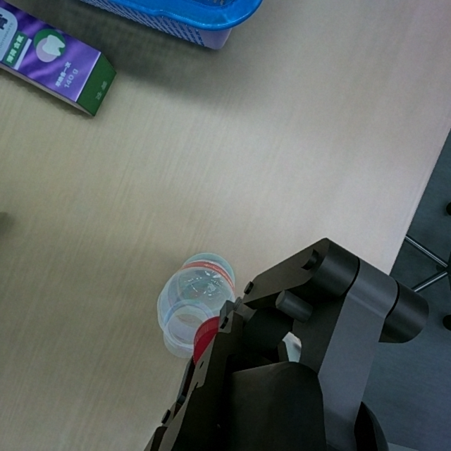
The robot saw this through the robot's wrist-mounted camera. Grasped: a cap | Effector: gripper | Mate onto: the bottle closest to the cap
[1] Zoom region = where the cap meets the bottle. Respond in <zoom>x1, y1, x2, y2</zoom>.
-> <zoom>120, 240, 320, 440</zoom>
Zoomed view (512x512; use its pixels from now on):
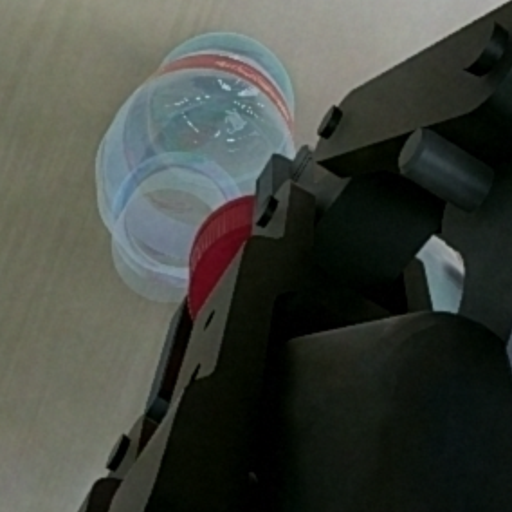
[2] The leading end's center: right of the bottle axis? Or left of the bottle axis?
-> right
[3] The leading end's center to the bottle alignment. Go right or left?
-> left
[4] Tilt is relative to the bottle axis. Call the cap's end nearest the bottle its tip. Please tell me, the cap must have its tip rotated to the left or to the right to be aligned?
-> To the right.
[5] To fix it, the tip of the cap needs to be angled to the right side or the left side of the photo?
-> It needs to be angled to the right side.
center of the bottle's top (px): (177, 220)
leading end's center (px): (259, 261)
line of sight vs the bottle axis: 22°
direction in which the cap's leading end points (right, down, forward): [-0.06, -0.06, 1.00]
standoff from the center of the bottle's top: 20.6 mm
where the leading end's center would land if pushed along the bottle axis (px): (261, 224)
